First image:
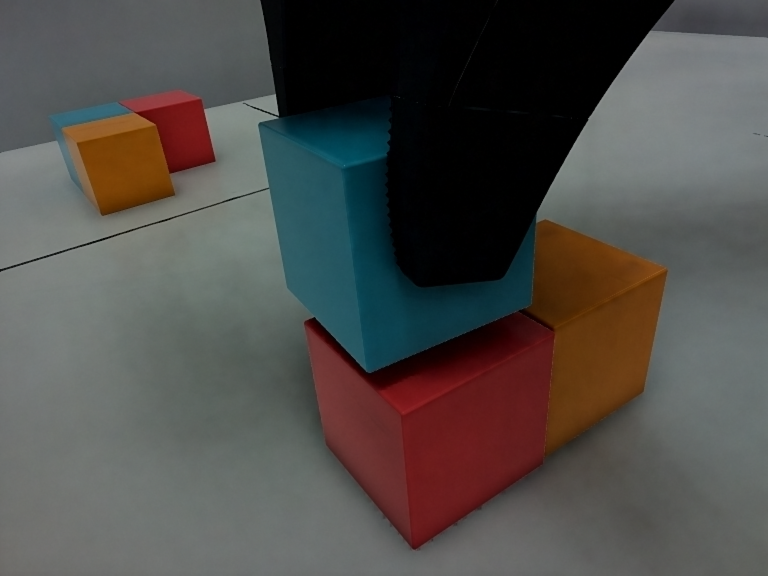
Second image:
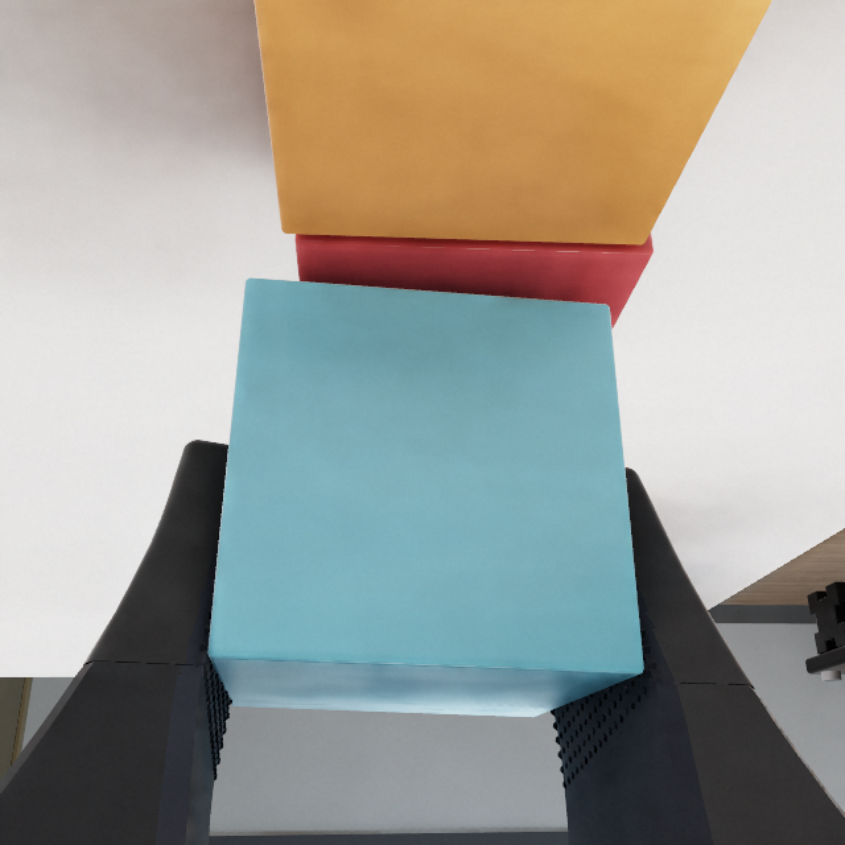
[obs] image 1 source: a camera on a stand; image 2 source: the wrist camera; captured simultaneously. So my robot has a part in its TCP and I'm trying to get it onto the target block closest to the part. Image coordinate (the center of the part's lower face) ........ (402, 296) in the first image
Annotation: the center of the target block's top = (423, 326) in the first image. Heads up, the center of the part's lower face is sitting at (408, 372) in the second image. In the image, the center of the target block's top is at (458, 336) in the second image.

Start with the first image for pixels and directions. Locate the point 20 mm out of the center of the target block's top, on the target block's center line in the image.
(419, 245)
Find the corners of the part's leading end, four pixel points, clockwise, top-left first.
(286, 289), (426, 242), (532, 305), (368, 375)
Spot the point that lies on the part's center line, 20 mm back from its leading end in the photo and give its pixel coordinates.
(396, 214)
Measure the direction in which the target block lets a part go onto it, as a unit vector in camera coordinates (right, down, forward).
[0.08, 0.86, 0.51]
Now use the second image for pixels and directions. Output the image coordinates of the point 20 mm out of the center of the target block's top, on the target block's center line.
(463, 481)
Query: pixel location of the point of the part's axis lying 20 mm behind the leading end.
(406, 521)
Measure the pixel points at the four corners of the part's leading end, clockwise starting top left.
(241, 274), (611, 302), (526, 440), (254, 425)
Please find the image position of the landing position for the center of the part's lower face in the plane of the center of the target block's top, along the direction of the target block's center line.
(408, 338)
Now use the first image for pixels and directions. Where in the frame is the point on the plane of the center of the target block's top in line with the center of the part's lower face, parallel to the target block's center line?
(403, 315)
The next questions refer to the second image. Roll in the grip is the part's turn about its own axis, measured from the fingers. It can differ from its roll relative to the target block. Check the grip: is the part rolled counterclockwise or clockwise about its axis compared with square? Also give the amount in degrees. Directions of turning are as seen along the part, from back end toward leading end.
1.0 degrees counterclockwise
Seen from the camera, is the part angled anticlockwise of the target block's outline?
No
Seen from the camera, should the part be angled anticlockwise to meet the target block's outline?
Yes
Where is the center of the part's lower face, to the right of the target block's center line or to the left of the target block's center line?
left
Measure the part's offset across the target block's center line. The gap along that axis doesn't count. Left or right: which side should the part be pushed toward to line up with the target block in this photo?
right
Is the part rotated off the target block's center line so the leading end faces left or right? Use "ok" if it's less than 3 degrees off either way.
ok
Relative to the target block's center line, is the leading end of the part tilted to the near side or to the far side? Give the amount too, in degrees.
0.5 degrees to the far side
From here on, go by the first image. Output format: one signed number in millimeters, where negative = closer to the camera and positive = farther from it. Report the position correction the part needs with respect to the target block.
-4.9
